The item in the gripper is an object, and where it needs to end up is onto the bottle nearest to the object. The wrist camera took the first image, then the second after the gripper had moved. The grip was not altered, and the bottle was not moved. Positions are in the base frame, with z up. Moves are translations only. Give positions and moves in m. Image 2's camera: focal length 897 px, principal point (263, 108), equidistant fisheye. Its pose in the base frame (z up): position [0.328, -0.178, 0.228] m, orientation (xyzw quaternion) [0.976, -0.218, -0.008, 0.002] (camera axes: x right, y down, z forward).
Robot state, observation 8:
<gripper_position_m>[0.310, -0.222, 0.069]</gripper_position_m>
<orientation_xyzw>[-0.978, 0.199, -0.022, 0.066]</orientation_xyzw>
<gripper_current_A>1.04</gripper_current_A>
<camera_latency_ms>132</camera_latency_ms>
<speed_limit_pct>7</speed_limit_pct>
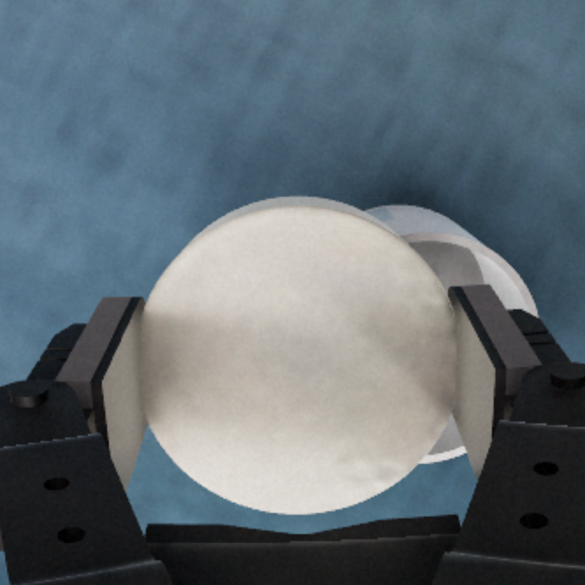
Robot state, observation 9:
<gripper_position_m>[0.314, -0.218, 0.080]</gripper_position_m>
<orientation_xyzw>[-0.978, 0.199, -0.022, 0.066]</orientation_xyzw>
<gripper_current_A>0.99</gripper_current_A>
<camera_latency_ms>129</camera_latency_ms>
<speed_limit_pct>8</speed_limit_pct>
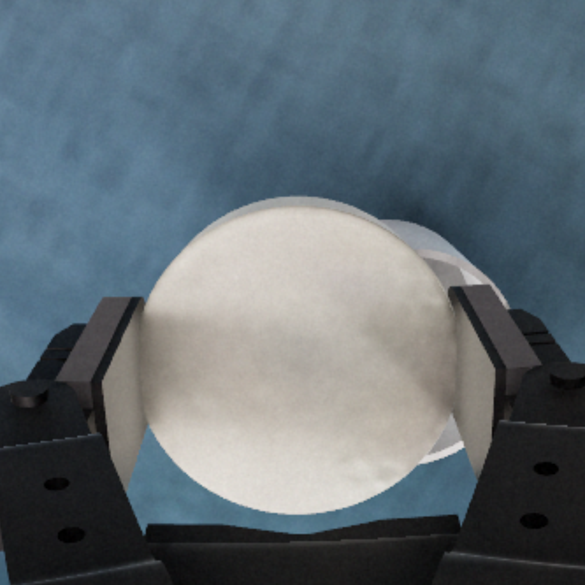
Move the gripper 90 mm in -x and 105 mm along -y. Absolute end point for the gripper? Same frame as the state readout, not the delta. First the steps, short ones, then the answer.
Now at [0.314, -0.218, 0.080]
Move by [-0.090, -0.105, 0.000]
x: 0.314 - 0.090 = 0.224
y: -0.218 - 0.105 = -0.323
z: 0.080 + 0.000 = 0.080
Answer: [0.224, -0.323, 0.080]
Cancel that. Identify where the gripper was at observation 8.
[0.310, -0.222, 0.069]
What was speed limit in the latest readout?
8%
